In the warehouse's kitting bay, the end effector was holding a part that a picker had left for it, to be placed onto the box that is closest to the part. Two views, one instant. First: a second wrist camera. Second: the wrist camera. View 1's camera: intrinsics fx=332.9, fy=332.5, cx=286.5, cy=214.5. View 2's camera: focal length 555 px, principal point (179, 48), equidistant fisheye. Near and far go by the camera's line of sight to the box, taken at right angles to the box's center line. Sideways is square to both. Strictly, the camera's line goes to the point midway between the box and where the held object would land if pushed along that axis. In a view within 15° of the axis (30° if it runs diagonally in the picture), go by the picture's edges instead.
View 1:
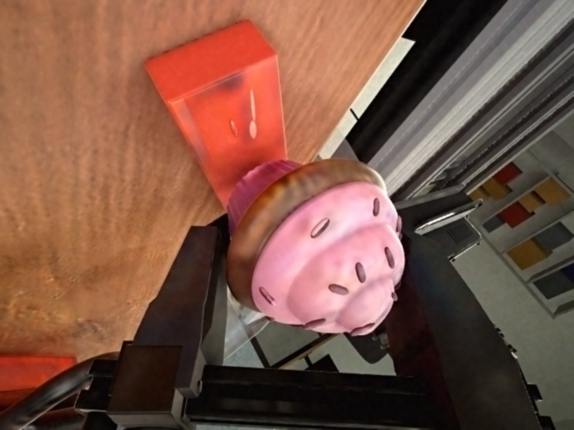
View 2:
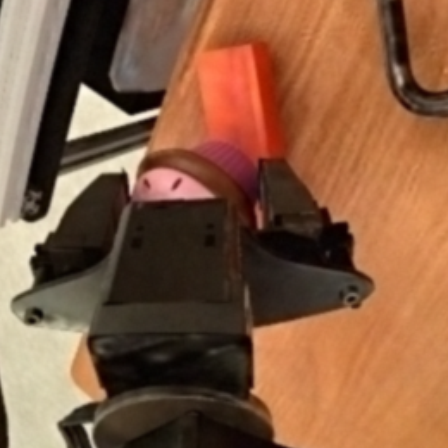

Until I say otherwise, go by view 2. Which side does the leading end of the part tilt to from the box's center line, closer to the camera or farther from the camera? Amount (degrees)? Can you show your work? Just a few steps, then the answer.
Leading end at (228, 171)
10 mm back along its center line: (215, 185)
If it were straight, that would be at (215, 177)
The difference has a component of 4.5 px farther from the camera
At about 2.12 px/mm, that's 4.5 / 2.12 = 2.1 mm
Its back end leans asin(2.1 / 10) = 12° that way, so its leading end points closer to the camera
=> closer, 12°
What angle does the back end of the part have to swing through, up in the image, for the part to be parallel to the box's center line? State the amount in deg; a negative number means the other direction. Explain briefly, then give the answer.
Leading end at (228, 171)
10 mm back along its center line: (215, 185)
If it were straight, that would be at (215, 177)
The difference has a component of 7.0 px down in the image
At about 2.58 px/mm, that's 7.0 / 2.58 = 2.7 mm
Its back end leans asin(2.7 / 10) = 16° that way, so its leading end points up in the image
=> 16
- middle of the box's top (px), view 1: (254, 179)
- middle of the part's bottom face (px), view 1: (267, 199)
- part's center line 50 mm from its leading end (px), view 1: (373, 314)
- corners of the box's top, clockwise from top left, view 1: (165, 104), (279, 51), (293, 212), (242, 240)
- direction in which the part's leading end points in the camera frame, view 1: [-0.53, -0.57, 0.63]
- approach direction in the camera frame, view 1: [-0.50, -0.79, 0.36]
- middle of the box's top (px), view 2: (239, 158)
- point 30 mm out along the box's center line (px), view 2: (201, 178)
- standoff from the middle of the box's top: 10.7 mm
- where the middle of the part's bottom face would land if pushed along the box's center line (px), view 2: (241, 164)
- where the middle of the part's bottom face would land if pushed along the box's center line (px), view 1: (252, 175)
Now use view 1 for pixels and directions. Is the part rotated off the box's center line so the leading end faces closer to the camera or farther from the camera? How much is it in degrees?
farther, 18°
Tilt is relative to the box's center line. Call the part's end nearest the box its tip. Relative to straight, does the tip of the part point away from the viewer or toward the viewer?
away
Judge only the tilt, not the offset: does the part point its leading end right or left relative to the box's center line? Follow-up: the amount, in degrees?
left, 8°
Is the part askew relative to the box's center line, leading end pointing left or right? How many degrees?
left, 8°
